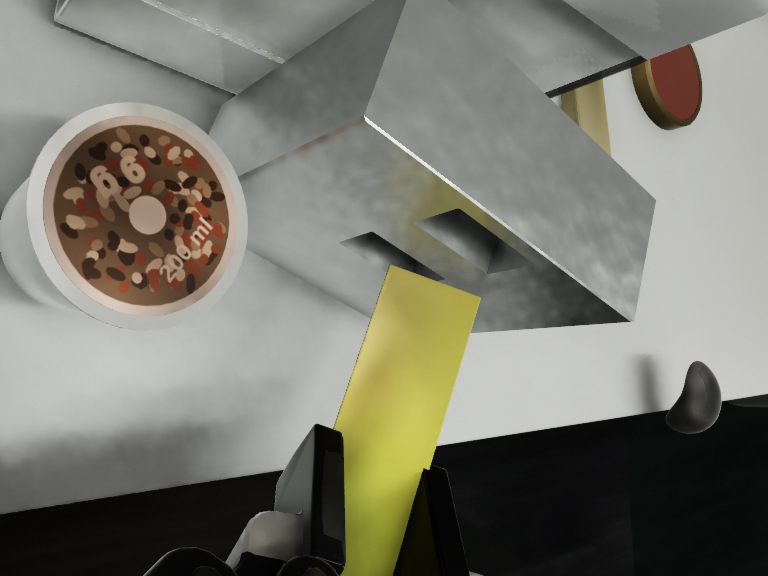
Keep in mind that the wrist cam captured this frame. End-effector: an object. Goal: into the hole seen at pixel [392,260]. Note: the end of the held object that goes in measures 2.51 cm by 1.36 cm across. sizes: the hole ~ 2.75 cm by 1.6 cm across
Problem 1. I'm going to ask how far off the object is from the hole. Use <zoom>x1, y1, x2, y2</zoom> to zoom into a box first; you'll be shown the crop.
<zoom>250, 106, 720, 576</zoom>
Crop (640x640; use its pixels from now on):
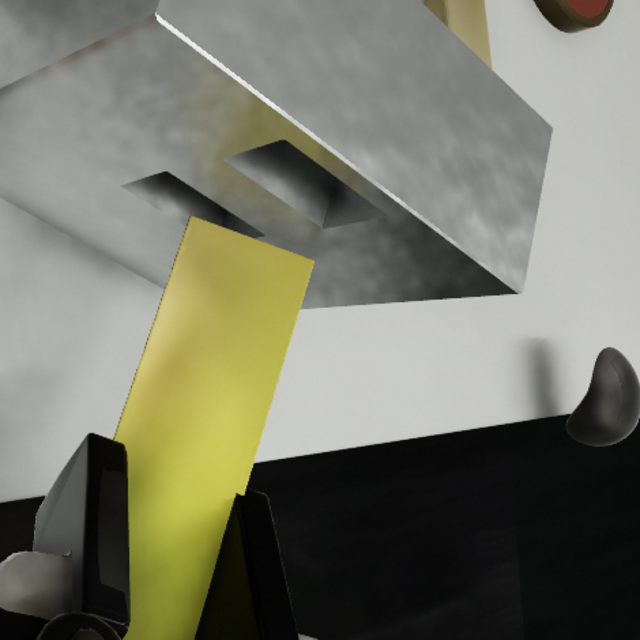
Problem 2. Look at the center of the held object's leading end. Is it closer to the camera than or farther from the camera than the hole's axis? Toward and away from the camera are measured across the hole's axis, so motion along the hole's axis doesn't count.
closer
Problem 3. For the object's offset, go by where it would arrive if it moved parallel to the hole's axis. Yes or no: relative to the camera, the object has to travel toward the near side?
No
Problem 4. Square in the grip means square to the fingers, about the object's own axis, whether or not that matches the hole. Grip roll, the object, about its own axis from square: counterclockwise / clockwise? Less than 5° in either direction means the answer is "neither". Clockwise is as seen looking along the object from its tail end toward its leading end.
counterclockwise
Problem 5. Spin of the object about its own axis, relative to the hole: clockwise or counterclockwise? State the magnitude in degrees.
31° counterclockwise
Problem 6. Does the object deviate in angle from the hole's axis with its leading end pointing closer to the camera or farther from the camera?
closer
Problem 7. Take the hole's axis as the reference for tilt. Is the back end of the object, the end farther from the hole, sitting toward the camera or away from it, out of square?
Away from it
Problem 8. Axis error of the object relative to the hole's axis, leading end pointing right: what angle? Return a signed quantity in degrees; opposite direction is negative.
1
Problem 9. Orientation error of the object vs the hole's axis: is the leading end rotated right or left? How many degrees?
1° right
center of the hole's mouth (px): (193, 210)
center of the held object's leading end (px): (249, 241)
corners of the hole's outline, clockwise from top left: (117, 184), (167, 171), (268, 237), (216, 245)
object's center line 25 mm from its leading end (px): (208, 366)
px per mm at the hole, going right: 5.1
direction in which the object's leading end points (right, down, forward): [0.32, -0.91, 0.26]
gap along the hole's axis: 4.6 mm
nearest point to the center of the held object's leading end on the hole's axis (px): (186, 231)
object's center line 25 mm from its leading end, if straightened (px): (212, 364)
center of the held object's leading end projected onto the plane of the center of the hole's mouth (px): (255, 220)
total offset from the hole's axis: 12.9 mm
